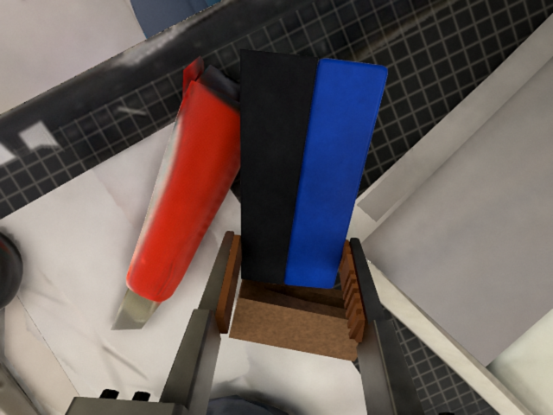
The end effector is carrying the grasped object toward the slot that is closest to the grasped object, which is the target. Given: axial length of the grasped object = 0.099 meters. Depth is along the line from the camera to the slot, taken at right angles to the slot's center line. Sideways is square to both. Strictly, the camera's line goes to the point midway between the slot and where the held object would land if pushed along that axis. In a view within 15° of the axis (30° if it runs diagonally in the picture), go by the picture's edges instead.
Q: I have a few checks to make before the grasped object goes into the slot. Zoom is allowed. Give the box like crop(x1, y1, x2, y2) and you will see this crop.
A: crop(160, 10, 500, 350)
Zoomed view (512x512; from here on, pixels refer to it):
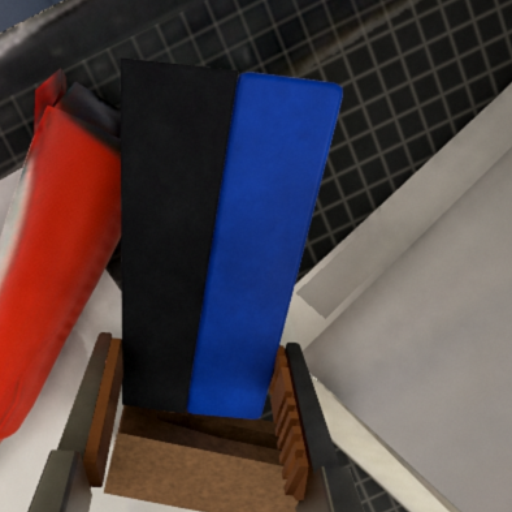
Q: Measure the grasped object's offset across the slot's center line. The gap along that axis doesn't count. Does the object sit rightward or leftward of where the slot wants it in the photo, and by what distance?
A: Leftward, 13.4 mm
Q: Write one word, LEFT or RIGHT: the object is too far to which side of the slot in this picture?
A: LEFT
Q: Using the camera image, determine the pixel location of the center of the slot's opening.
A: [225, 431]
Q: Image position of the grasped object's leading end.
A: [189, 410]
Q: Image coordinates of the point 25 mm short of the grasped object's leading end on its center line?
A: [198, 350]
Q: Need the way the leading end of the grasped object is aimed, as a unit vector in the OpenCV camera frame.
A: [-0.09, 0.87, 0.49]
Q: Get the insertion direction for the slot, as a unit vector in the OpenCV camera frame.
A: [-0.23, 0.83, 0.50]
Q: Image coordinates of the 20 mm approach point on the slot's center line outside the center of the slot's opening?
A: [244, 389]
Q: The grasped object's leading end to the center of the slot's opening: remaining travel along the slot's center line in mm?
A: 4.7 mm
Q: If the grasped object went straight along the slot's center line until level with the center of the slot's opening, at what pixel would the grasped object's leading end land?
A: [186, 420]
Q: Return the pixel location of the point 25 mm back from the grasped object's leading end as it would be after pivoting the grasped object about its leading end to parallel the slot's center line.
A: [210, 353]
